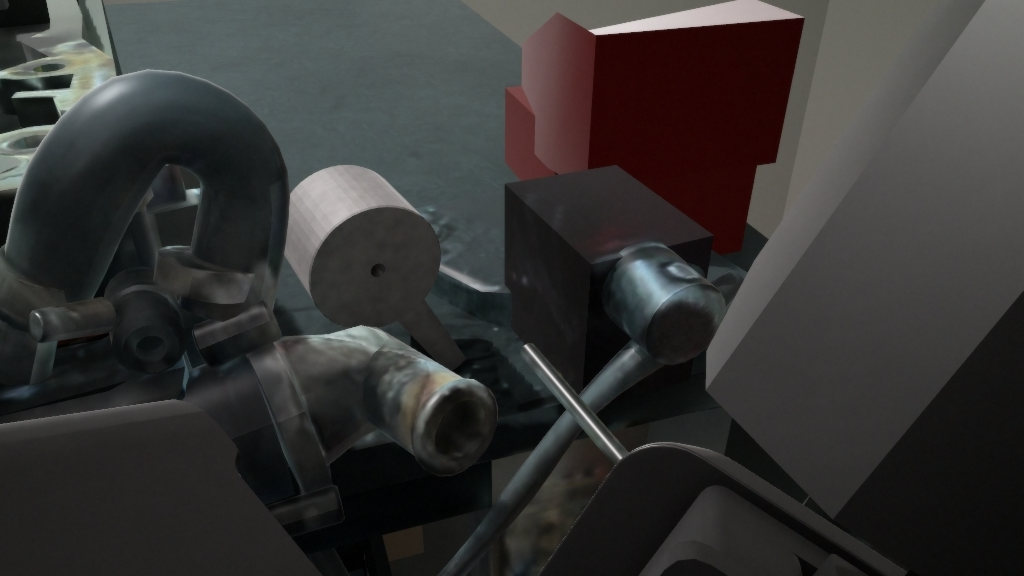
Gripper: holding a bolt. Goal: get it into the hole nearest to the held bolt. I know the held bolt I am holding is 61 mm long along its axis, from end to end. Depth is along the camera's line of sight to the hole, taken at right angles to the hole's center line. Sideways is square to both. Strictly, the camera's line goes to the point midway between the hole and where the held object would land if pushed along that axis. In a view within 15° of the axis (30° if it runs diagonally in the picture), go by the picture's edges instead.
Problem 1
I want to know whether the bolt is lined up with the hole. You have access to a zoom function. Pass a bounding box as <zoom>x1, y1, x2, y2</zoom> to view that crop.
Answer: <zoom>260, 120, 690, 550</zoom>
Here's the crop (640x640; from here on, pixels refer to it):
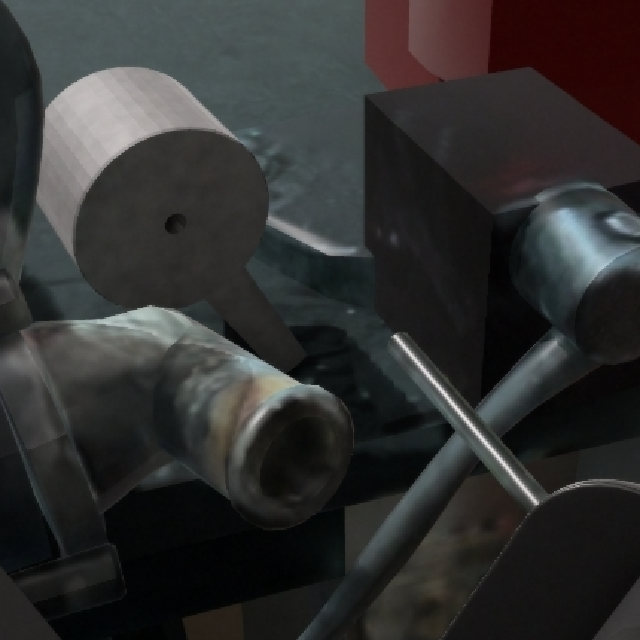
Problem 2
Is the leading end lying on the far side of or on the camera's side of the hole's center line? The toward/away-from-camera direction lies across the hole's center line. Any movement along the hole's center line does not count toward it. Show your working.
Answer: Leading end at [396, 340], hole at [175, 223]
Gap along the axis ≈ 79.7 mm
Pushed straight in, it lands at [213, 150]
Its miss has a component of 30.8 px towards the camera
Scale that way ≈ 3.76 px/mm
Offset = 30.8 / 3.76 = 8.2 mm
So: camera's side
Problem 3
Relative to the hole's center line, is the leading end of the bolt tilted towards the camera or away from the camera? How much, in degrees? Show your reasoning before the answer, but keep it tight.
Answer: If it were straight, the bolt would be seen about 47° from end-on
It's seen about 52° from end-on
Its rear end leans 52 - 47 = 5° away from the camera, so its leading end points towards the camera
So: towards, 5°
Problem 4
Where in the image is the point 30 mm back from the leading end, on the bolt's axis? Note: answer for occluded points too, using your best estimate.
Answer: [498, 458]
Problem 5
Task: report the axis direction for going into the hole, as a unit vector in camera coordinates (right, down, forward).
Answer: [-0.49, -0.47, 0.74]
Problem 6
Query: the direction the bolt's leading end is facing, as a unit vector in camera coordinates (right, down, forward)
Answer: [-0.50, -0.54, 0.67]
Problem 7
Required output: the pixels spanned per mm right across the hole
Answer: 4.5
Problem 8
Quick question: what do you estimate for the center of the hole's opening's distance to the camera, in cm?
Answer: 26.1 cm
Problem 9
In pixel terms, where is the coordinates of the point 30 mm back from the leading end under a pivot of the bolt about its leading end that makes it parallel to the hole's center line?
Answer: [497, 445]
